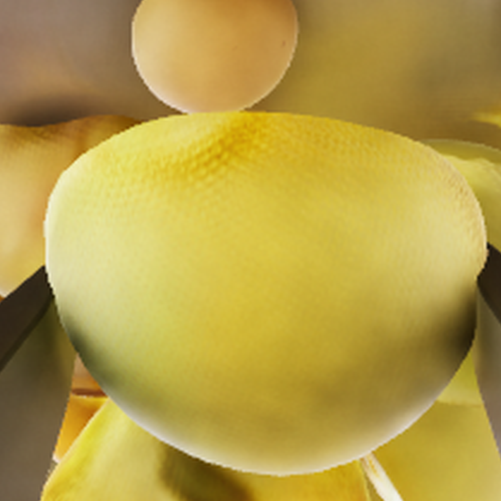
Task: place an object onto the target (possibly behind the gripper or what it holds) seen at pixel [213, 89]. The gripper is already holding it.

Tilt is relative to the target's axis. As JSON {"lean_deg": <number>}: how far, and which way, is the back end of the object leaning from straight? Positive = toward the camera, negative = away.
{"lean_deg": 5.1}
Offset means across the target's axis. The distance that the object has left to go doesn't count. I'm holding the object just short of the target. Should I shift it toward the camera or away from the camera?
I should shift it away from the camera.
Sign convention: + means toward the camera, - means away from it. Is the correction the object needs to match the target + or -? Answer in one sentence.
The correction is -.
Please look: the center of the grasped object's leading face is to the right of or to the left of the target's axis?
Right
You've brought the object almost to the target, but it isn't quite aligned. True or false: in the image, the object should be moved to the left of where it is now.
True
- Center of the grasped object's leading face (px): [261, 241]
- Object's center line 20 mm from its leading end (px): [263, 364]
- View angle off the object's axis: 52.7°
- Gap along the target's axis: 32.0 mm
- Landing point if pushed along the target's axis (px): [258, 78]
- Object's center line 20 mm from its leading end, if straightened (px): [264, 371]
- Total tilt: 5.1°
